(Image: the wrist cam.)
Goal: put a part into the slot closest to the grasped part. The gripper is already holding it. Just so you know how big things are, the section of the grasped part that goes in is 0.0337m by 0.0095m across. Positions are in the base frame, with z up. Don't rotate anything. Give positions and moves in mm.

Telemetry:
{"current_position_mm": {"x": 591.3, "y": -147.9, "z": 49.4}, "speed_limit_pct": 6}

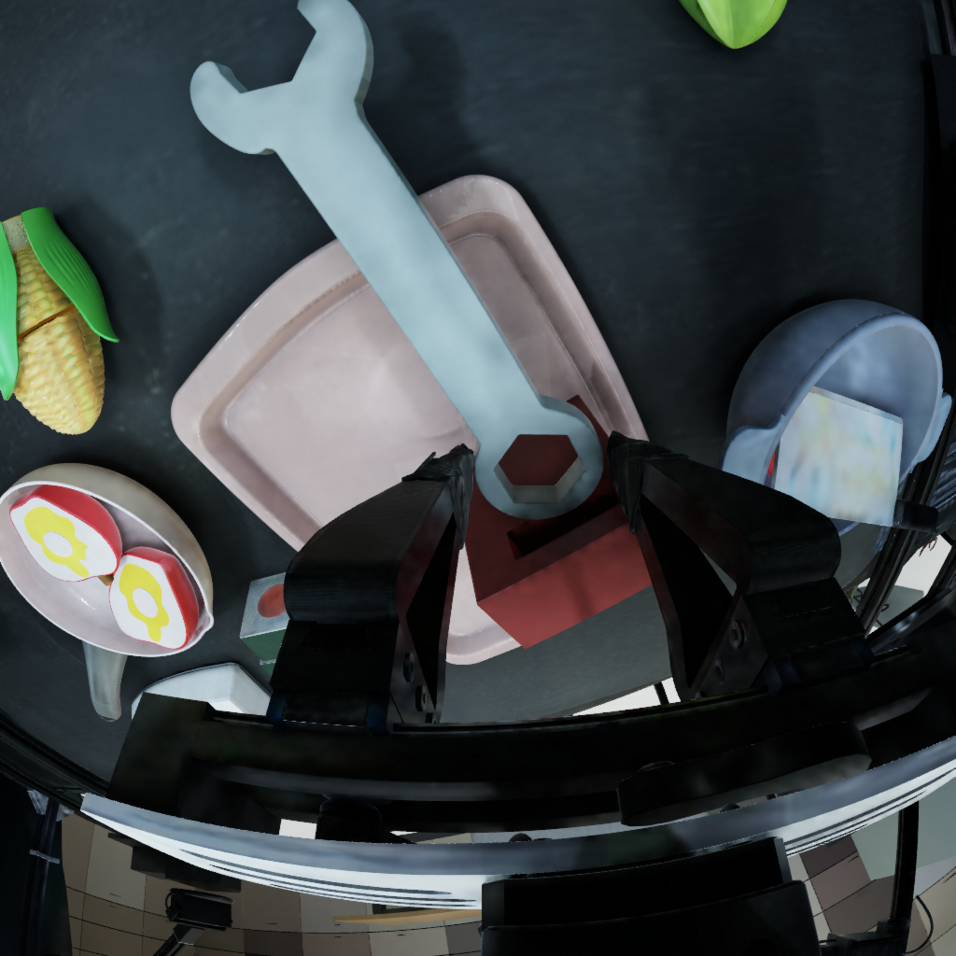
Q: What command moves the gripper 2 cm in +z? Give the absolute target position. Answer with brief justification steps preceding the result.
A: Now at {"x": 591.3, "y": -147.9, "z": 49.4}
Move by {"x": 0.0, "y": 0.0, "z": 20.0}
x: 591.3 + 0.0 = 591.3
y: -147.9 + 0.0 = -147.9
z: 49.4 + 20.0 = 69.4
So: {"x": 591.3, "y": -147.9, "z": 69.4}
